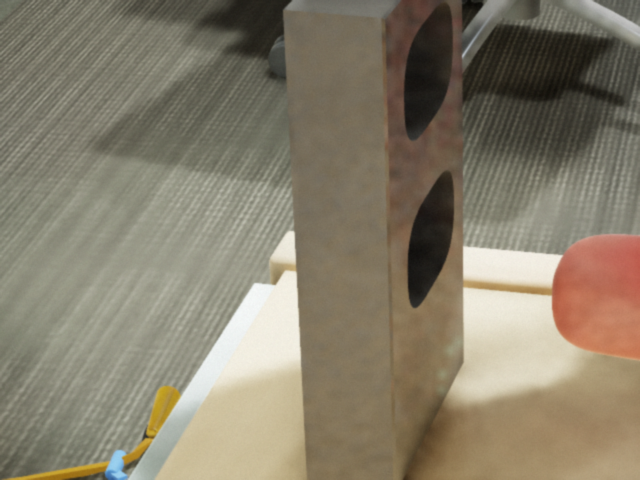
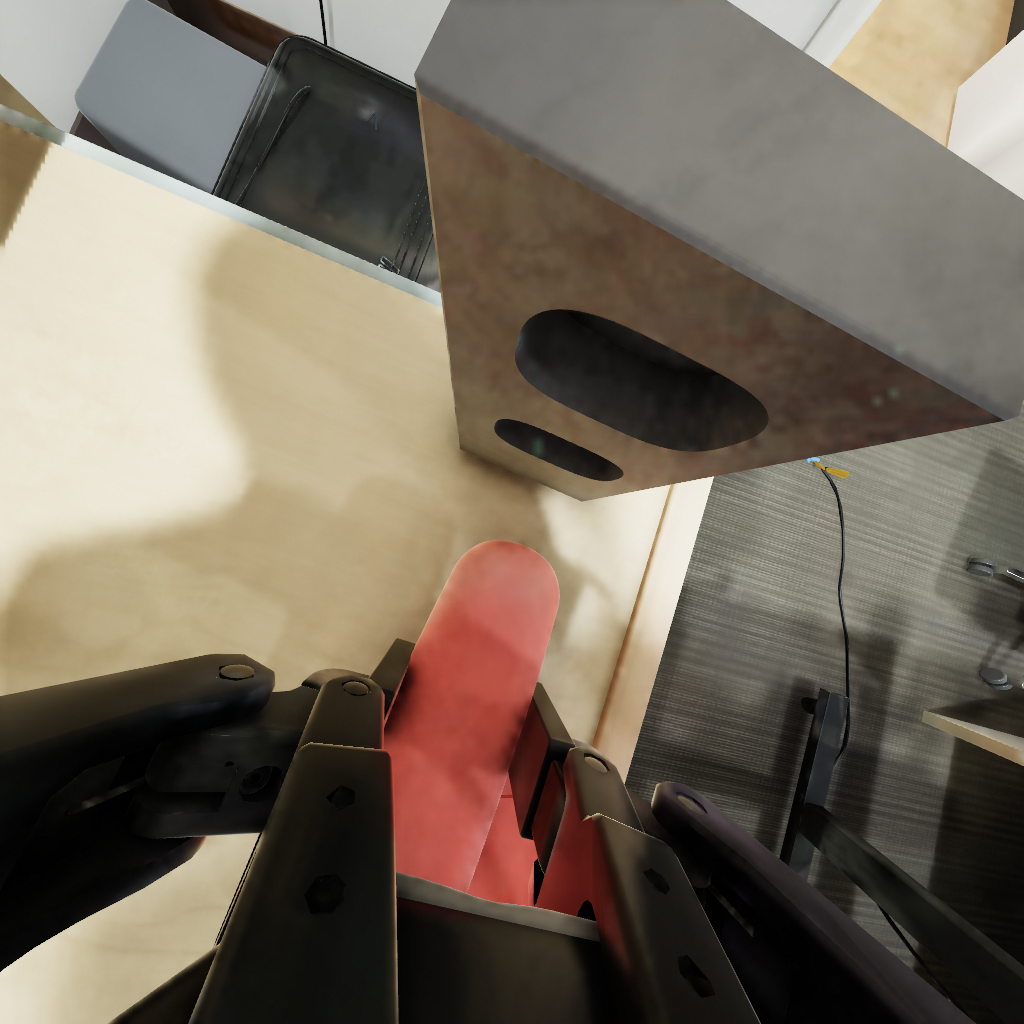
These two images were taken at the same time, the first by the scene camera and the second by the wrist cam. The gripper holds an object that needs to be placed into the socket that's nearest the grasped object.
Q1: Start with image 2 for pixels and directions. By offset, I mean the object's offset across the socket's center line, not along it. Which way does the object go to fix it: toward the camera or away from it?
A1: Toward the camera, 10.3 mm.
